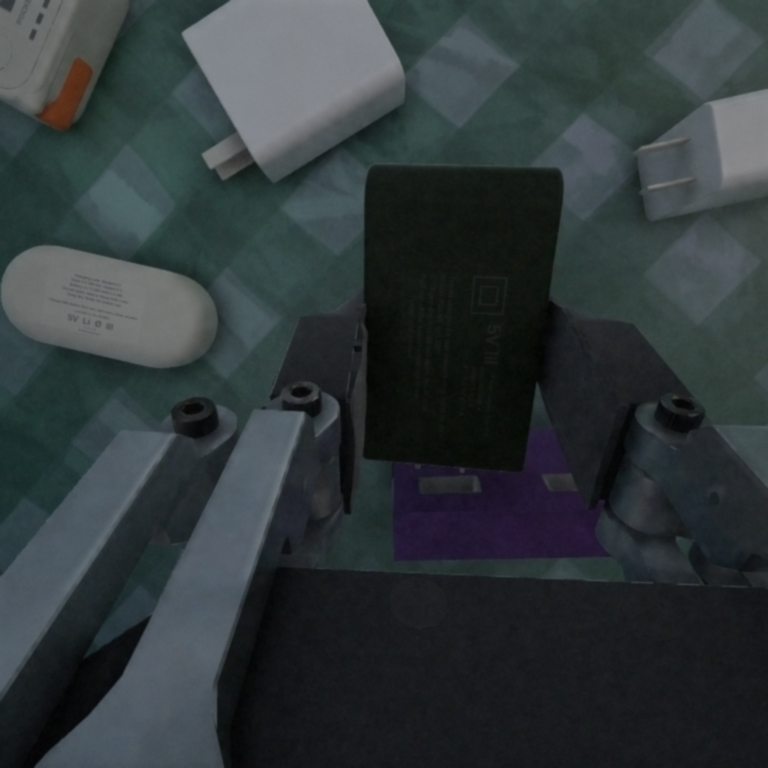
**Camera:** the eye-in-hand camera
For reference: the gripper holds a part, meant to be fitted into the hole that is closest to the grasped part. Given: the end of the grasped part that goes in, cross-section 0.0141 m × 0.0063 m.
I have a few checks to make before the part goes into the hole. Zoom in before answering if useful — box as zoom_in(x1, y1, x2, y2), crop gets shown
zoom_in(300, 310, 560, 570)
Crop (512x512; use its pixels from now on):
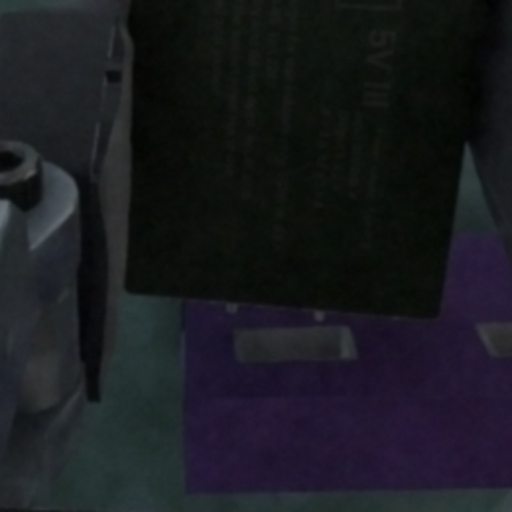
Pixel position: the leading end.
(275, 307)
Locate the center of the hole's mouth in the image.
(293, 343)
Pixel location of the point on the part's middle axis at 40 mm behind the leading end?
(294, 45)
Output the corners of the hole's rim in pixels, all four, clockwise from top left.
(240, 330), (342, 328), (350, 357), (243, 359)
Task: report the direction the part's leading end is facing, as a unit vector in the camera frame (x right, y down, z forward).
[-0.02, 0.93, 0.38]
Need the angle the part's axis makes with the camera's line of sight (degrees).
59°
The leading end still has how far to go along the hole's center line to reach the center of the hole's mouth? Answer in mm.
8 mm
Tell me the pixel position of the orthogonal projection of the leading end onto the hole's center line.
(294, 299)
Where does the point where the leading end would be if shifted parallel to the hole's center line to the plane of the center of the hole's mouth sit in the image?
(275, 352)
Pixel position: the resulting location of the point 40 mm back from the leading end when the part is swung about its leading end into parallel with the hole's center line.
(277, 45)
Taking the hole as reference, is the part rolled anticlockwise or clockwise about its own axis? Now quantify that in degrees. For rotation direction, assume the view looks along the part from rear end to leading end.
clockwise, 7°
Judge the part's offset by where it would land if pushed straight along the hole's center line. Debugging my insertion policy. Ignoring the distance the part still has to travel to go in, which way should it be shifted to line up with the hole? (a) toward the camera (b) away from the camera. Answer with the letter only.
b
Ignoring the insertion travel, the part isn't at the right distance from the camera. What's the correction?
Move it farther from the camera.
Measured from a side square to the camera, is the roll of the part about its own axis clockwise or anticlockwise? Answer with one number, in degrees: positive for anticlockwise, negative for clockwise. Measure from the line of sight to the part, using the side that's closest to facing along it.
+1
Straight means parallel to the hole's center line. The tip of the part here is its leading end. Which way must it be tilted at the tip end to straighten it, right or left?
right
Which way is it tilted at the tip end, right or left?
left
